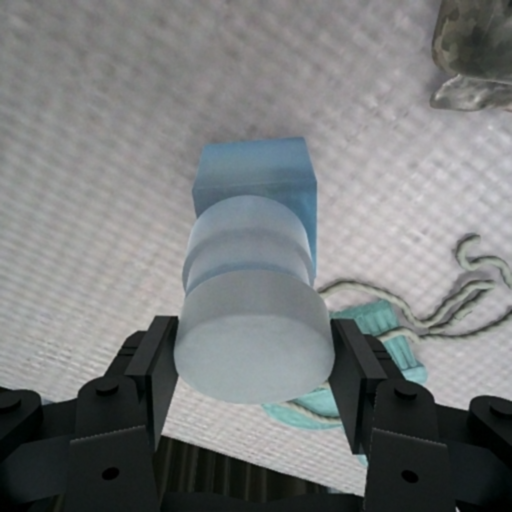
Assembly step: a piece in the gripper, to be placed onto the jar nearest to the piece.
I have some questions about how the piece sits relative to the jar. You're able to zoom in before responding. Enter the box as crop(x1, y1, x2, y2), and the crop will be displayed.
crop(150, 230, 390, 470)
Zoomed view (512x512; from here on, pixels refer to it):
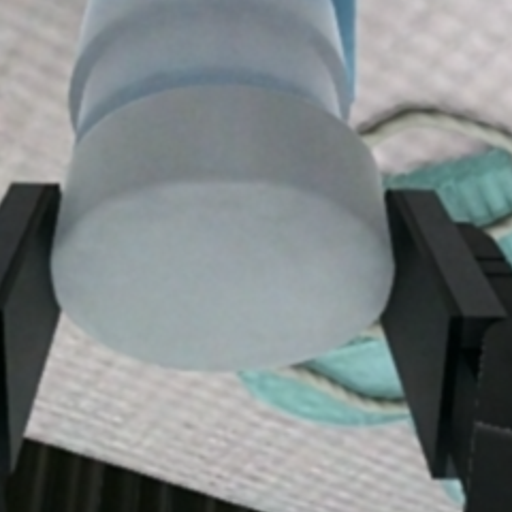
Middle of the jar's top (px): (209,174)
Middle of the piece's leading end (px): (223,192)
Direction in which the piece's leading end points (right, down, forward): [0.01, -0.68, 0.73]
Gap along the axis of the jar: 3.3 mm
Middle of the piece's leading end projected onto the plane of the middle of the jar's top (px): (222,178)

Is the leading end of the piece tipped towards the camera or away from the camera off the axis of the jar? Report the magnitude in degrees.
7° towards

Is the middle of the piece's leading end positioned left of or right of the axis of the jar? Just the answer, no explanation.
Right

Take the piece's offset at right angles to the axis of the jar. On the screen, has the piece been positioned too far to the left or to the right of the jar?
It has been positioned too far to the right.

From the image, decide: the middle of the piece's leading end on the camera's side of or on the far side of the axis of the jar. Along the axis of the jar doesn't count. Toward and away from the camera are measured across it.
Far side
